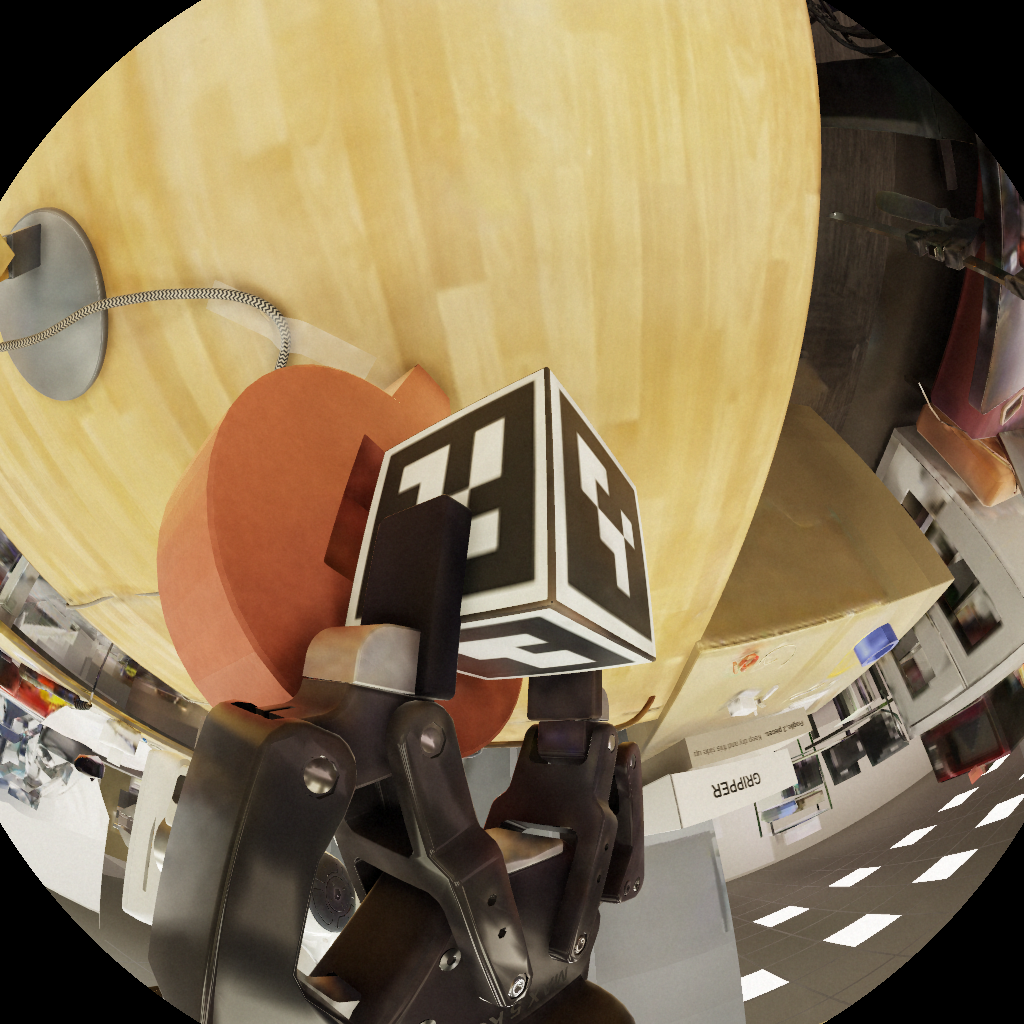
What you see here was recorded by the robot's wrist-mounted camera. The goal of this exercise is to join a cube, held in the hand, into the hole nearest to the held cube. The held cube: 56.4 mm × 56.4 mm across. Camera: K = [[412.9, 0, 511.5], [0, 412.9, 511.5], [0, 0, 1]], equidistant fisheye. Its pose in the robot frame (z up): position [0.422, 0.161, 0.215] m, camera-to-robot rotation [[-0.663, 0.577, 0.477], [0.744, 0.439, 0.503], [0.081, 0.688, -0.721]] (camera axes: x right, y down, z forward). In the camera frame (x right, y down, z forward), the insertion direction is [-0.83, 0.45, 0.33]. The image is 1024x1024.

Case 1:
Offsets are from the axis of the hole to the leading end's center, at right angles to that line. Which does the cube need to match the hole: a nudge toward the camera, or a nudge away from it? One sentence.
It needs a nudge away from the camera.
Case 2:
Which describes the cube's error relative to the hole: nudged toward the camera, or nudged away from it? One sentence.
It's nudged toward the camera.
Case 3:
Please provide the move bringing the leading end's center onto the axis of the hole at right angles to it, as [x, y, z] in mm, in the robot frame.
[-1.0, -3.8, -15.5]
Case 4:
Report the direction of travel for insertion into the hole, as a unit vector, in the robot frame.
[0.97, -0.26, 0.00]
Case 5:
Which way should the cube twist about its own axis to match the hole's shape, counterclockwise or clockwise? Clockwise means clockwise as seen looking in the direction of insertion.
clockwise
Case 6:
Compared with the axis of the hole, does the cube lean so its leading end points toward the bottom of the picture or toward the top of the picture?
up
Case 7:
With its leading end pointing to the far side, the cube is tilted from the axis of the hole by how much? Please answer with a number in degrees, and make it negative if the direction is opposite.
11
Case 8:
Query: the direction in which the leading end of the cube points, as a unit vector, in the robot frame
[0.94, -0.24, -0.23]
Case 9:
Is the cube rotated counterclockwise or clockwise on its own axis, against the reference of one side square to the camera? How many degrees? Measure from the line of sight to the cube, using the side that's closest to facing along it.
clockwise, 32°
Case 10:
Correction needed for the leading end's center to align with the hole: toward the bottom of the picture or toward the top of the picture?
up
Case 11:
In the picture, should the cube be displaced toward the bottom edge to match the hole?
No
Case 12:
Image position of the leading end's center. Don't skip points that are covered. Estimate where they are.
(435, 572)
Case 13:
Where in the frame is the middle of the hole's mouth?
(411, 539)
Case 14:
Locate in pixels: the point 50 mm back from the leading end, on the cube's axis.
(586, 530)
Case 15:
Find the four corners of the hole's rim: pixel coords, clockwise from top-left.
(364, 433), (465, 525), (466, 651), (323, 562)
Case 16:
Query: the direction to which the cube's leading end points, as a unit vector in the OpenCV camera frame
[-0.82, 0.28, 0.50]
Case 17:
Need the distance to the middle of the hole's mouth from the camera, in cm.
13.9 cm
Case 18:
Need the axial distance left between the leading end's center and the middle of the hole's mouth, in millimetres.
8 mm
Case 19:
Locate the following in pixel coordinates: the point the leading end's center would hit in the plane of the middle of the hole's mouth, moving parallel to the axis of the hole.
(415, 582)
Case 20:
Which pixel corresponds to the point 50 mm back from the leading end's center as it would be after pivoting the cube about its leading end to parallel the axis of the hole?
(582, 497)
